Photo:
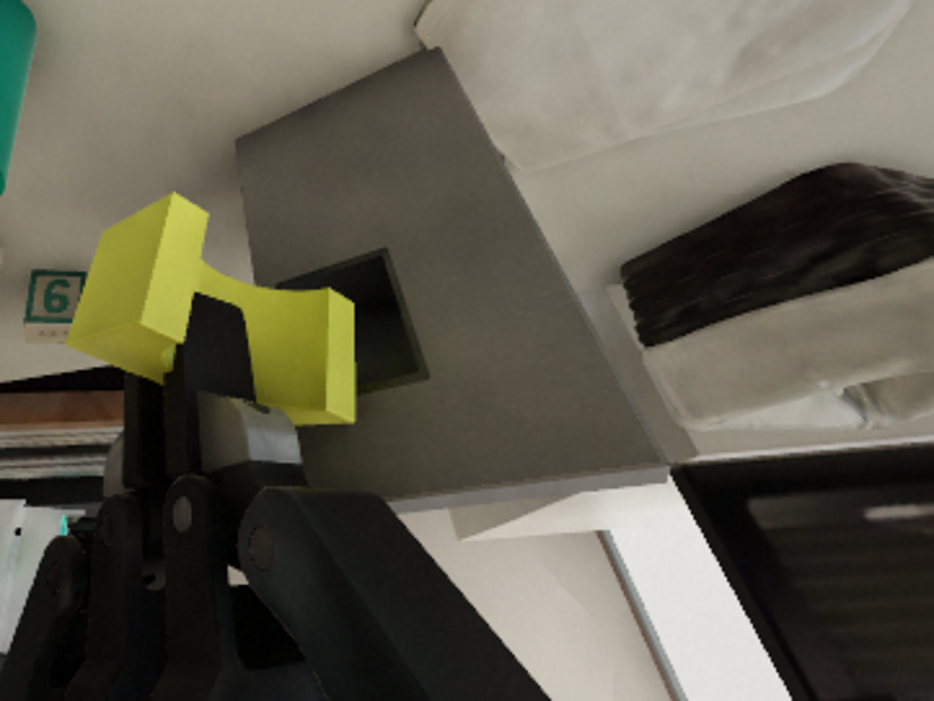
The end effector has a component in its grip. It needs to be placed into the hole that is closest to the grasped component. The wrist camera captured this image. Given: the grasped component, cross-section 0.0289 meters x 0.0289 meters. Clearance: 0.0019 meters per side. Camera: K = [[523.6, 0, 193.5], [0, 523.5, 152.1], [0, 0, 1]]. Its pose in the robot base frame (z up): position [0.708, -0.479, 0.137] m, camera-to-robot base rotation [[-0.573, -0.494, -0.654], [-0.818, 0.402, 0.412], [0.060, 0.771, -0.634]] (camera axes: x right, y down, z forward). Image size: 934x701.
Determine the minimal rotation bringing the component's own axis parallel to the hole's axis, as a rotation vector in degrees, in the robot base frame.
[0, -10, -14]
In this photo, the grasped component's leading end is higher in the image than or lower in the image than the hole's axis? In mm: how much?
12.2 mm lower
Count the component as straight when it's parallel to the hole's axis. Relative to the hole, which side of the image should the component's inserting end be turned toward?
Left
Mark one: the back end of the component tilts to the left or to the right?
left
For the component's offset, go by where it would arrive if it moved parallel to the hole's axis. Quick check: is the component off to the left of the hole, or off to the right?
It's off to the left.
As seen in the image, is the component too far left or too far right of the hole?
Too far left
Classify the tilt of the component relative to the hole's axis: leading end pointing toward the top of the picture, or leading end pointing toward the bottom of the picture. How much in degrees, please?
9 deg down
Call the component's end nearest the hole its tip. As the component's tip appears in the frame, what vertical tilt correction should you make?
Tip tilted up
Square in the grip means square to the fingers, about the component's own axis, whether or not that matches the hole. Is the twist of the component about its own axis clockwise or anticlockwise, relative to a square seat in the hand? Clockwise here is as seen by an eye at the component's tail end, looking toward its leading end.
clockwise
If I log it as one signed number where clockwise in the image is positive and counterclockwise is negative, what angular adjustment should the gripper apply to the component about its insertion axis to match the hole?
-11°
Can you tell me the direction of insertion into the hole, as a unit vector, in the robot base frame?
[-1.00, 0.00, 0.00]
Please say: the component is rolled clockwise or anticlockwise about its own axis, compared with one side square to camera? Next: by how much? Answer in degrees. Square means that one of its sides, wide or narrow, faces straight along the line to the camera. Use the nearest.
26 deg anticlockwise
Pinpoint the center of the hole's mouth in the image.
[342, 325]
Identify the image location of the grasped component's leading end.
[308, 365]
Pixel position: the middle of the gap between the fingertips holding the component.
[183, 311]
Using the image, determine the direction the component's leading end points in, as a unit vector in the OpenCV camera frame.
[0.76, 0.51, 0.42]
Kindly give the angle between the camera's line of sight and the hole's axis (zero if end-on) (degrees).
26
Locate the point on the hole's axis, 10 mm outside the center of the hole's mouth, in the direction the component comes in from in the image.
[328, 314]
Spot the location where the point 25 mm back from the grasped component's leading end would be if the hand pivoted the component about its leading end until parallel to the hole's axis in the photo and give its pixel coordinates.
[261, 340]
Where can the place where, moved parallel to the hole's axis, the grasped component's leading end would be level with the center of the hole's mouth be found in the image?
[326, 374]
